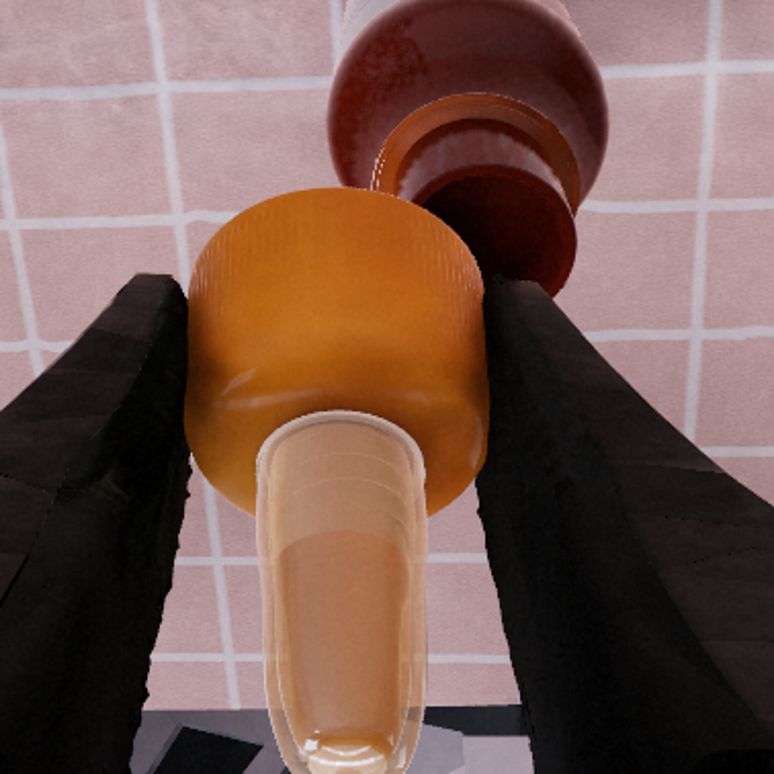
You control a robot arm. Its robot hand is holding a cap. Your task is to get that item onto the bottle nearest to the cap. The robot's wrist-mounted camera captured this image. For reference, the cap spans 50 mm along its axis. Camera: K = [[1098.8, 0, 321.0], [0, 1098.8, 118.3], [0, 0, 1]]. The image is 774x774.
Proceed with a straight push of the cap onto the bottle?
Not yet. Swing the cap's rear end 2.2 deg left and 14.3 deg closer to the camera, pivoting on its leading end. Move the cap 18.3 mm right and 8.9 mm farther from the camera. Then slide it straight on.
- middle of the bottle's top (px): (485, 247)
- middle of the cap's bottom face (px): (335, 300)
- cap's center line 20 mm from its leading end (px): (335, 448)
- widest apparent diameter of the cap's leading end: 294 px
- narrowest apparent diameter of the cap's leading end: 217 px
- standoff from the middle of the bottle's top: 29.6 mm
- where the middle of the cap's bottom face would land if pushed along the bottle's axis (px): (347, 191)
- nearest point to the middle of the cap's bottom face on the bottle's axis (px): (505, 368)
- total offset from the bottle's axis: 20.4 mm
